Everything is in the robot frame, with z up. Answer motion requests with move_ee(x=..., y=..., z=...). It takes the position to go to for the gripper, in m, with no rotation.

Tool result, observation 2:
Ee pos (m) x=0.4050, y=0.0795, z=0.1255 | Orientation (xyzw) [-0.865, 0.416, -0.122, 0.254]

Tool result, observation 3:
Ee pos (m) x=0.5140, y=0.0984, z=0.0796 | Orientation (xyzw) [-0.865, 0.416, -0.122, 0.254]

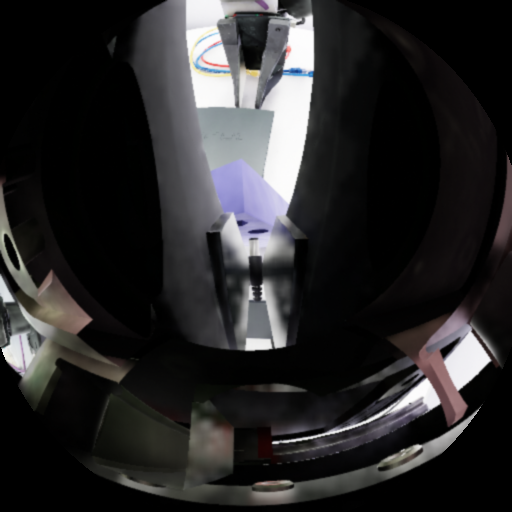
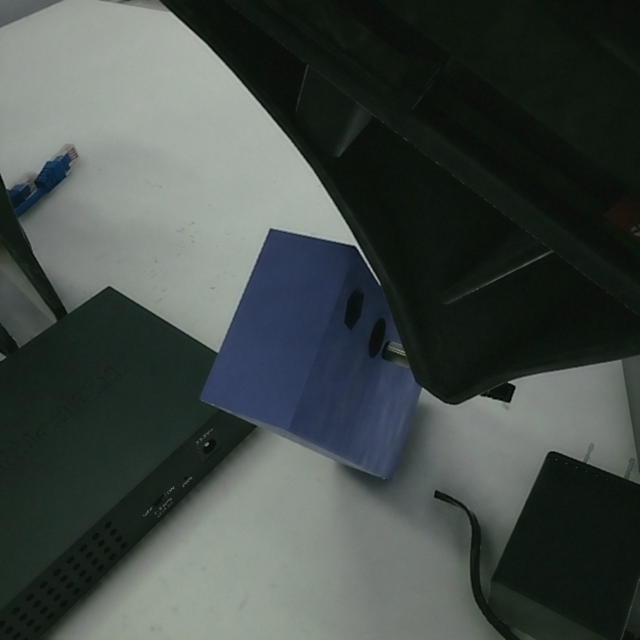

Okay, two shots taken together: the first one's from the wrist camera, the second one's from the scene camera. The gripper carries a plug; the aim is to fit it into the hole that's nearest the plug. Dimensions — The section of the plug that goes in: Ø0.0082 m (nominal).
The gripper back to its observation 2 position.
move_ee(x=0.4050, y=0.0795, z=0.1255)
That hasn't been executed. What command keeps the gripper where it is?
move_ee(x=0.5140, y=0.0984, z=0.0796)
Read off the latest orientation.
[-0.865, 0.416, -0.122, 0.254]
